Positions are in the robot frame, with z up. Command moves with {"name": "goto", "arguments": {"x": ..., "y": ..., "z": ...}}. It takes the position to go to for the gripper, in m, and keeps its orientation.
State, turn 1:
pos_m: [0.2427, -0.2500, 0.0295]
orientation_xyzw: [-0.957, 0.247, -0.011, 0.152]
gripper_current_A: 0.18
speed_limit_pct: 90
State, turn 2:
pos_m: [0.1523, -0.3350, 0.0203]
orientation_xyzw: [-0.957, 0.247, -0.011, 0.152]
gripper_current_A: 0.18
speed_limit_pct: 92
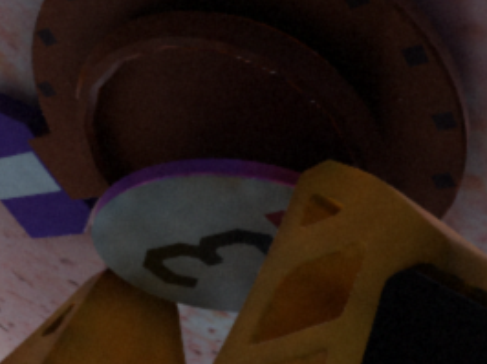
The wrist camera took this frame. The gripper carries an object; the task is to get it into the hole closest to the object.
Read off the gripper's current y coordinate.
-0.3350

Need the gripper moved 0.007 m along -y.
{"name": "goto", "arguments": {"x": 0.1523, "y": -0.3420, "z": 0.0203}}

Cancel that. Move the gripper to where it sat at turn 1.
{"name": "goto", "arguments": {"x": 0.2427, "y": -0.2500, "z": 0.0295}}

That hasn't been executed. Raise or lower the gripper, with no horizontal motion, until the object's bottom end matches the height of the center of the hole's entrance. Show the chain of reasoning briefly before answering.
Now at [0.1523, -0.3350, 0.0203]
Move by [0.0000, 0.0000, -0.0067]
x: 0.1523 + 0.0000 = 0.1523
y: -0.3350 + 0.0000 = -0.3350
z: 0.0203 - 0.0067 = 0.0136
Answer: {"name": "goto", "arguments": {"x": 0.1523, "y": -0.3350, "z": 0.0136}}
